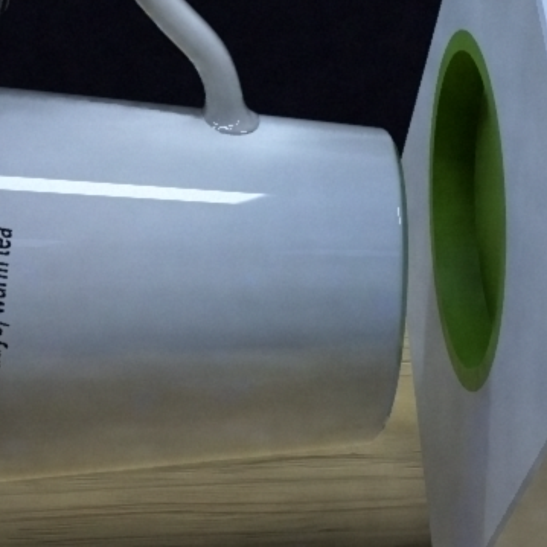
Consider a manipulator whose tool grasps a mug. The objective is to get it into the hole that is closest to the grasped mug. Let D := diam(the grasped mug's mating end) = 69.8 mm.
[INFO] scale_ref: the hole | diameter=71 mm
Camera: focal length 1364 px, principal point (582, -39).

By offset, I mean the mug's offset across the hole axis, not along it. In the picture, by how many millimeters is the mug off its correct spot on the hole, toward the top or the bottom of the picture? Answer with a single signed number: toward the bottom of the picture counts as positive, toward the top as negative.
+15.6 mm
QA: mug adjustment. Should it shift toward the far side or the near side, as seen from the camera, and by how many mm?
Near side, 5.3 mm
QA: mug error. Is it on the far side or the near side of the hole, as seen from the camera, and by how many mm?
Far side, 5.3 mm
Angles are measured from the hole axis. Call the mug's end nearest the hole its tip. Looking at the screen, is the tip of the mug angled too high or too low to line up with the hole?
Too low
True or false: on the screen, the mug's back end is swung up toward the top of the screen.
True
